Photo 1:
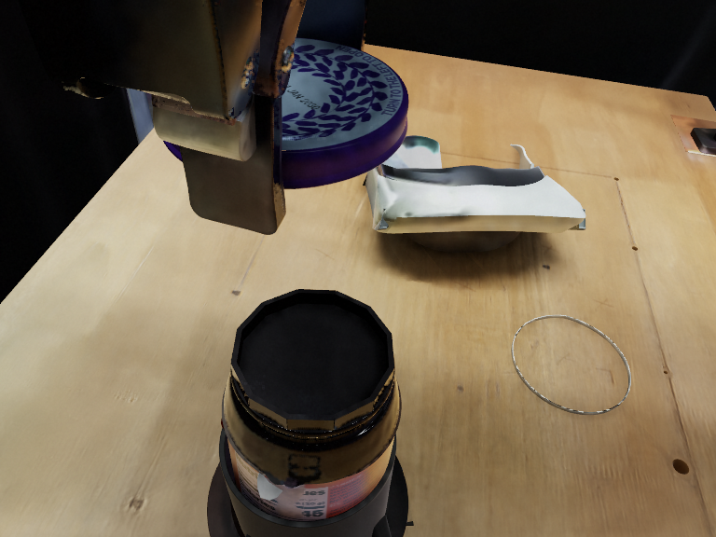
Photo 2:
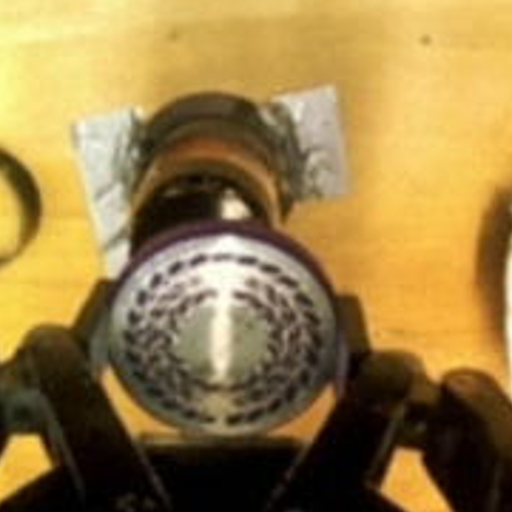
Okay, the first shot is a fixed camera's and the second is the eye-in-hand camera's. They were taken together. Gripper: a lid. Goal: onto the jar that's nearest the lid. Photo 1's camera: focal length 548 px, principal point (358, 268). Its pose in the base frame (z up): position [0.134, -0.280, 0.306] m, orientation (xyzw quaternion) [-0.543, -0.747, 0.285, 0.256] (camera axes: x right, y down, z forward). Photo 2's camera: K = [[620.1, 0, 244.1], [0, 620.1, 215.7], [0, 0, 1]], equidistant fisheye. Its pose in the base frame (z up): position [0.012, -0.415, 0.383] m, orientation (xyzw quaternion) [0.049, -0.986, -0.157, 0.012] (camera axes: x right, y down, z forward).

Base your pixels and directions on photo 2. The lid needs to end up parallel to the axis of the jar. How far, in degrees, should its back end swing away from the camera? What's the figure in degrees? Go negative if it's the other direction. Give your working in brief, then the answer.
Leading end at (223, 329)
10 mm back along its center line: (222, 346)
If it were straight, that would be at (222, 347)
The difference has a component of 0.9 px toward the camera
At about 3.2 px/mm, that's 0.9 / 3.2 = 0.3 mm
Its back end leans asin(0.3 / 10) = 2° that way, so its leading end points away from the camera
So: +2
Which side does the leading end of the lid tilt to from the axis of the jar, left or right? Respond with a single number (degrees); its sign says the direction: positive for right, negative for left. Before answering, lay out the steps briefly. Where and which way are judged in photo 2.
Leading end at (223, 329)
10 mm back along its center line: (222, 346)
If it were straight, that would be at (222, 347)
The difference has a component of 0.0 px right
At about 3.73 px/mm, that's 0.0 / 3.73 = 0.0 mm
Its back end leans asin(0.0 / 10) = 0° that way
So: 0
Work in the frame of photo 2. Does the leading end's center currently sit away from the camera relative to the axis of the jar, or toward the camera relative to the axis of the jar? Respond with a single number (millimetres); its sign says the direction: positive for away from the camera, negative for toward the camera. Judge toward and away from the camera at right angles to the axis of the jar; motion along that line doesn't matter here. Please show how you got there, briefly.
Photo 2: leading end at (223, 329), jar at (199, 257)
Photo 1: leading end at (286, 117), jar at (314, 347)
Let g be the gap along the axis, d the offset away from photo 2's camera, and s the offset to the right in photo 2
s ≈ 10.6 mm
In photo 2 it looks 19.0 mm out along the axis: 0.38 g + 0.92 d - 0.05 s = 19.0
In photo 1 it looks 62.0 mm out along the axis: 0.6 g - 0.27 d + 0.76 s = 62.0
Solving: g = 83.9 mm, d = -13.4 mm
So: -13.4
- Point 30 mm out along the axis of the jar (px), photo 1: (315, 292)
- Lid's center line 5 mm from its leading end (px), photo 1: (285, 100)
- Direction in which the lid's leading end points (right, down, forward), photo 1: [-0.05, 0.71, 0.70]
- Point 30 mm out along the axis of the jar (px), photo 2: (194, 288)
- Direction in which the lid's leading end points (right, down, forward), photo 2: [-0.01, -0.28, 0.96]
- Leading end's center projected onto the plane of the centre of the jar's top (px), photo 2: (228, 230)
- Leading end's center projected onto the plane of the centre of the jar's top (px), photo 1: (290, 316)
